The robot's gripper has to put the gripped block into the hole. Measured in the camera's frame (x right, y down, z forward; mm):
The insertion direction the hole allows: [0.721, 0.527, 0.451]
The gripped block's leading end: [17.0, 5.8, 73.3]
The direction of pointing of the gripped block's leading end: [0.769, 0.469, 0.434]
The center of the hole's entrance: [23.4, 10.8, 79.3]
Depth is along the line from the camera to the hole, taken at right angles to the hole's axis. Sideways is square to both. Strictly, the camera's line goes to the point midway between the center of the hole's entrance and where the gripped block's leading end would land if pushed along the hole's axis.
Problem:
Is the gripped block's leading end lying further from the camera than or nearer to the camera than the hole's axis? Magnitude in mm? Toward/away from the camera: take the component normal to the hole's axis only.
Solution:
1.7 mm nearer
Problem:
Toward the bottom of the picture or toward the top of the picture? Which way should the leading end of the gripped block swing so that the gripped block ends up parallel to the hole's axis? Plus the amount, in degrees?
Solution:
4 degrees down
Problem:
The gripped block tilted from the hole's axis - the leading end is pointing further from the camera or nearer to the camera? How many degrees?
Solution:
1 degree nearer
